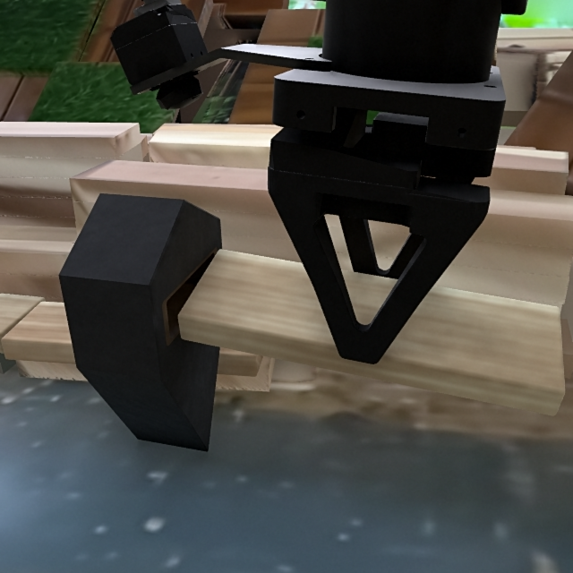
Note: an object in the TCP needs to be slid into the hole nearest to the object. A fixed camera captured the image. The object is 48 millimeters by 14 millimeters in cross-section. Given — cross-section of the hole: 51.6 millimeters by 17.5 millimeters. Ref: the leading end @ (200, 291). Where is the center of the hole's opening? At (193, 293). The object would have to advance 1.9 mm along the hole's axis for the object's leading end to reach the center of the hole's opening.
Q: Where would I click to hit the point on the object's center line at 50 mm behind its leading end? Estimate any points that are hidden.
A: (311, 312)
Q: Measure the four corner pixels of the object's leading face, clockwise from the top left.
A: (218, 247), (221, 271), (180, 340), (176, 315)
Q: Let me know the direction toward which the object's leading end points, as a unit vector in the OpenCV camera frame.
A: [-0.96, -0.17, 0.22]
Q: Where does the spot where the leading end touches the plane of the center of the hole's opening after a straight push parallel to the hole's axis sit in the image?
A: (196, 291)
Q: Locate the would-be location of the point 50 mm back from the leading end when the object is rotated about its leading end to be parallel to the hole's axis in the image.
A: (312, 304)
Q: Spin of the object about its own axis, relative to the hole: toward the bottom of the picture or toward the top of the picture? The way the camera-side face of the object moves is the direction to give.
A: down
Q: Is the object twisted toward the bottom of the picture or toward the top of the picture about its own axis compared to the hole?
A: down
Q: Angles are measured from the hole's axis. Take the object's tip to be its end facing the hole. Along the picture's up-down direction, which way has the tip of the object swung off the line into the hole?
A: Upward
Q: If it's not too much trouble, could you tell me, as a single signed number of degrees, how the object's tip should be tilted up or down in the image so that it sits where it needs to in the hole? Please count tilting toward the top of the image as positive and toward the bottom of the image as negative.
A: -4°
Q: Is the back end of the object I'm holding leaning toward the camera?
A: No.
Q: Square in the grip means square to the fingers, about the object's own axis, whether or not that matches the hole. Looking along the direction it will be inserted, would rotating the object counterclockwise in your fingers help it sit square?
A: No
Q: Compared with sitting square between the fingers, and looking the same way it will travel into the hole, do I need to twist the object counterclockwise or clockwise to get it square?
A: clockwise
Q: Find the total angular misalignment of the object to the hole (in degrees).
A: 4°
